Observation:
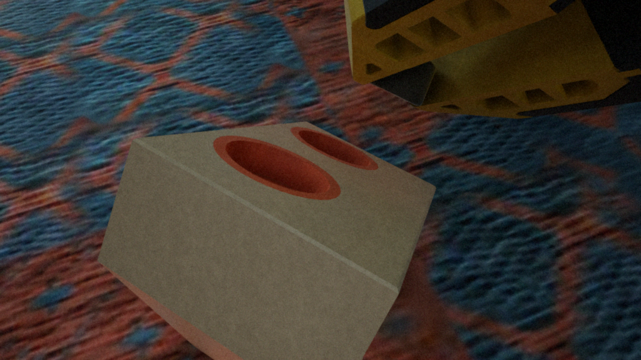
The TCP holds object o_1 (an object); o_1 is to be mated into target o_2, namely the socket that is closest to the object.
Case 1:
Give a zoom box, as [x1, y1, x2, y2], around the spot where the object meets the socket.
[250, 20, 440, 210]
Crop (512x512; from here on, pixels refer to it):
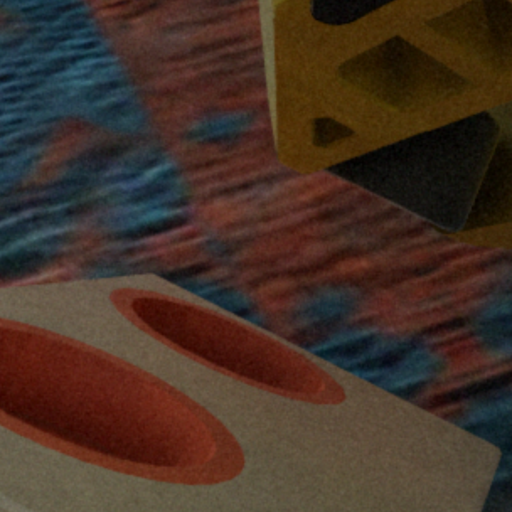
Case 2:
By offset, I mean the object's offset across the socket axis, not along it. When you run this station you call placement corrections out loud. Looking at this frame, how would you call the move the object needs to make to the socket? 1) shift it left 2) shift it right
1
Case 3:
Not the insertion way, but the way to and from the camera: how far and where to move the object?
5.2 mm closer to the camera
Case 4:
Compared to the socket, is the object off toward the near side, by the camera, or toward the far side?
Toward the far side, 5.2 mm.
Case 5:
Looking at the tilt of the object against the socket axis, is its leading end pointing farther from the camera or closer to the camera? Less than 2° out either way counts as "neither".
Closer
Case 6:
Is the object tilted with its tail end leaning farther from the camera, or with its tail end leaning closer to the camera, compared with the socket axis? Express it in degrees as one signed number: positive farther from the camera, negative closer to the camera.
3
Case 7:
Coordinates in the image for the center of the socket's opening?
(228, 343)
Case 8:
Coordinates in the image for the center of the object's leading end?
(366, 191)
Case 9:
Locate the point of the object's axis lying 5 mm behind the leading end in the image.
(384, 153)
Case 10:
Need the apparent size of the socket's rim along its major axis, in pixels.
212 px
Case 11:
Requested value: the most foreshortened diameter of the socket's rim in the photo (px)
45 px
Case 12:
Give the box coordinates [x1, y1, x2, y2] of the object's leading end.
[274, 146, 458, 235]
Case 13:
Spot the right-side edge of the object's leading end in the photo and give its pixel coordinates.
(458, 235)
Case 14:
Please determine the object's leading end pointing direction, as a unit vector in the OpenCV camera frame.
[-0.42, 0.87, 0.24]
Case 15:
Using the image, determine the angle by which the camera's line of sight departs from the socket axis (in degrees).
78°
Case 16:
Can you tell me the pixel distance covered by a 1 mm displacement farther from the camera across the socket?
1.7
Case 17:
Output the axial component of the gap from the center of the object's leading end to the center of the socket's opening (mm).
23.9 mm
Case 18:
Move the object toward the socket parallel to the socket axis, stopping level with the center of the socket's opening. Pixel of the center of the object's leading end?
(286, 360)
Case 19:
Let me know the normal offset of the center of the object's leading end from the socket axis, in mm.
9.3 mm
